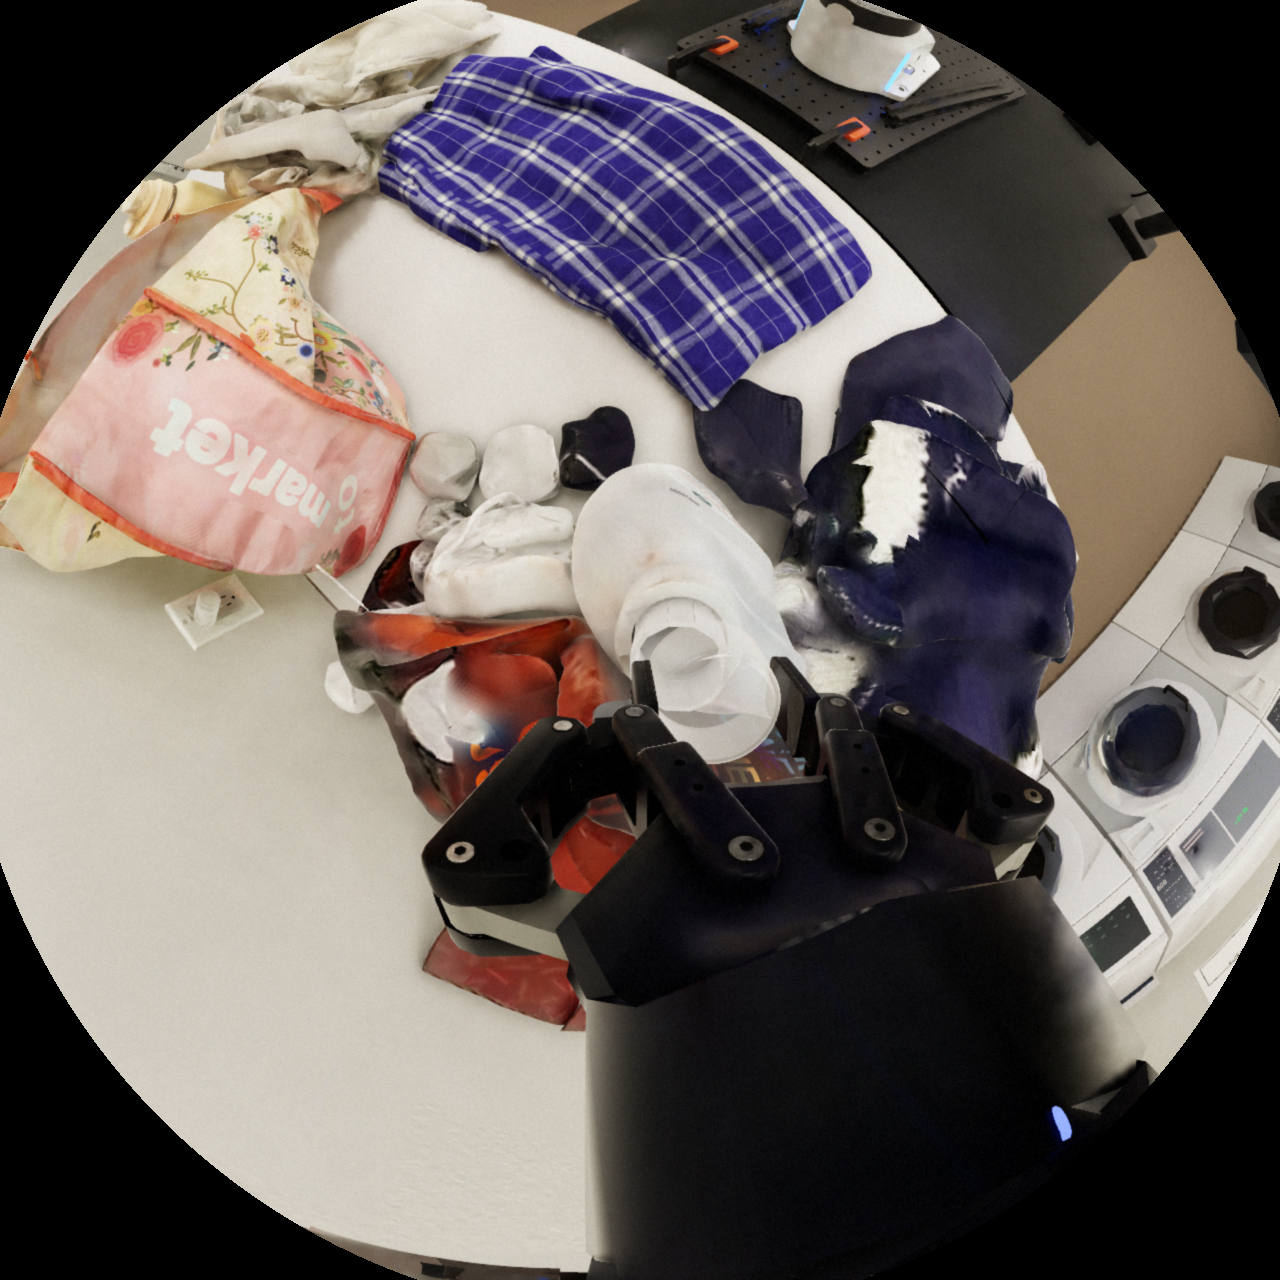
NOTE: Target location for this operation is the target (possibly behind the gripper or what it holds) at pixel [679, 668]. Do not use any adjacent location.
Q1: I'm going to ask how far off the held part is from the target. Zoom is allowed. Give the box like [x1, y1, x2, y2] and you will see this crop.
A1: [550, 520, 800, 770]
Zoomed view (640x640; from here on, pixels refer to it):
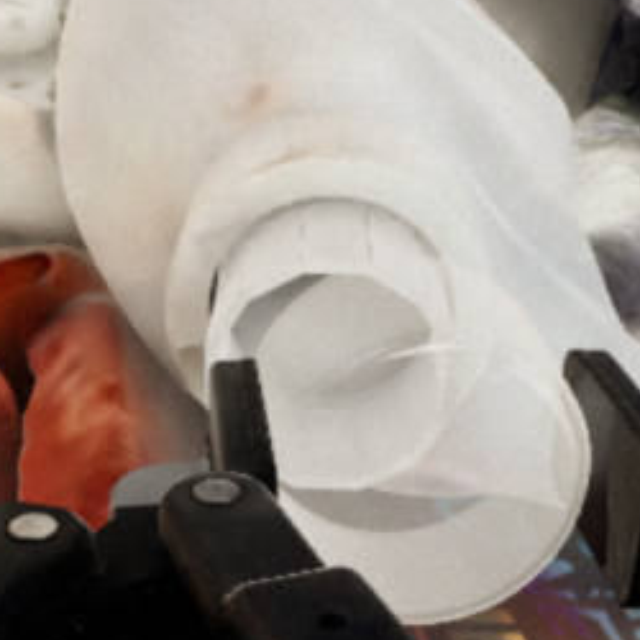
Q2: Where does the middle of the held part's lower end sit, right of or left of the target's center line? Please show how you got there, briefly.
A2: Leading end at (399, 403), target at (331, 381)
Gap along the axis ≈ 8.2 mm
Pushed straight on, it lands at (396, 379)
Its miss has a component of 64.9 px right
Scale that way ≈ 6.52 px/mm
Offset = 64.9 / 6.52 = 10.0 mm
Answer: right
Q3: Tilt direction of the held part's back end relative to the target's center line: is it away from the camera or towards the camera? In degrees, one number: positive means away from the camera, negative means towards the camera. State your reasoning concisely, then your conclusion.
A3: Leading end at (399, 403)
20 mm back along its center line: (424, 469)
If it were straight, that would be at (406, 473)
The difference has a component of 2.1 px towards the camera
At about 6.5 px/mm, that's 2.1 / 6.5 = 0.3 mm
Its back end leans asin(0.3 / 20) = 1° that way, so its leading end points away from the camera
Answer: -1
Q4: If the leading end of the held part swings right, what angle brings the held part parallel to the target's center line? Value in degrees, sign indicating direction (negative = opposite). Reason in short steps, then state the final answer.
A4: Leading end at (399, 403)
20 mm back along its center line: (424, 469)
If it were straight, that would be at (406, 473)
The difference has a component of 18.3 px right
At about 7.55 px/mm, that's 18.3 / 7.55 = 2.4 mm
Its back end leans asin(2.4 / 20) = 7° that way, so its leading end points left
Answer: 7
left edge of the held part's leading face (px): (242, 420)
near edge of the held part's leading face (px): (392, 255)
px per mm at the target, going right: 6.5
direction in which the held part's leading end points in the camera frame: [-0.04, -0.36, 0.93]
